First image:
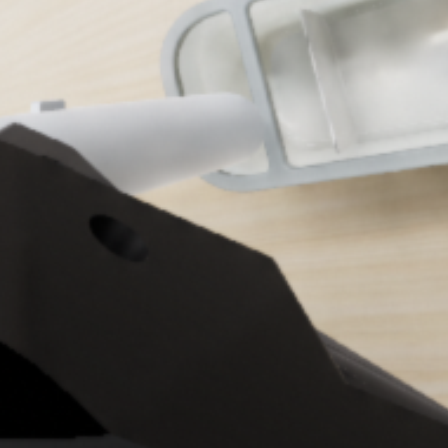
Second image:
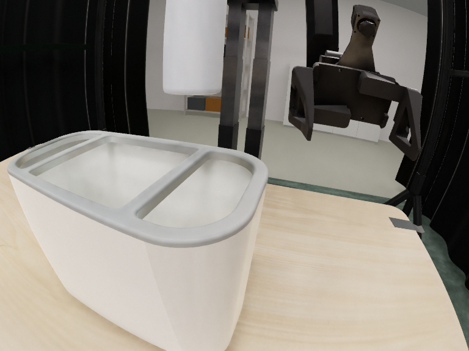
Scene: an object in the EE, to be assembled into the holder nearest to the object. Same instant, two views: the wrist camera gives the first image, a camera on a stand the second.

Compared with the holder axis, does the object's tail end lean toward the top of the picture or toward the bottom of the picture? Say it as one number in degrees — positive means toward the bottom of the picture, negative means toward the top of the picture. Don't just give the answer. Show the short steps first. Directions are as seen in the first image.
Leading end at (229,128)
50 mm back along its center line: (164,140)
If it were straight, that would be at (163,142)
The difference has a component of 1.2 px toward the top of the picture
At about 3.46 px/mm, that's 1.2 / 3.46 = 0.3 mm
Its tail end leans asin(0.3 / 50) = 0° that way
So: 0

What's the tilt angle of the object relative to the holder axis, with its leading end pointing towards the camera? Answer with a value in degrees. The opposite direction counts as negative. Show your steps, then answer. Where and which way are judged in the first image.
Leading end at (229,128)
50 mm back along its center line: (164,140)
If it were straight, that would be at (163,142)
The difference has a component of 1.2 px nearer to the camera
At about 3.2 px/mm, that's 1.2 / 3.2 = 0.4 mm
Its tail end leans asin(0.4 / 50) = 0° that way
So: 0

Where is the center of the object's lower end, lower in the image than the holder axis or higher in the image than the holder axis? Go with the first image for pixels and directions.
lower

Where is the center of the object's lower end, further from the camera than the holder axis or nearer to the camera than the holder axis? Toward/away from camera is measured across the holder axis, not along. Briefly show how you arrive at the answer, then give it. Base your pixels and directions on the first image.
The first image: leading end at (229,128), holder at (214,98)
The second image: leading end at (192,92), holder at (211,179)
Let g be the gap along the axis, d the offset away from the first image's camera, and s the offset downward in the first image
s ≈ 11.9 mm
In the first image it looks -3.8 mm out along the axis: 0.38 g + 0.92 d - 0.05 s = -3.8
In the second image it looks 36.2 mm out along the axis: 0.89 g - 0.19 d + 0.41 s = 36.2
Solving: g = 31.7 mm, d = -16.6 mm
So: nearer
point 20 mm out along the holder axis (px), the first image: (193,100)
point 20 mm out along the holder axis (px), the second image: (213,129)
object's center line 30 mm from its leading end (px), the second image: (195,23)
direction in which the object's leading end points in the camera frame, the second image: [-0.06, 0.90, 0.44]
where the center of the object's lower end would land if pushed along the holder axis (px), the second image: (191,161)
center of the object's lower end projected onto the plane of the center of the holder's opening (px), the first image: (261,121)

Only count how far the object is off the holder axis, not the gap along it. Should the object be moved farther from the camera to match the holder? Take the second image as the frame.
No

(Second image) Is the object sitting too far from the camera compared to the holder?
Yes
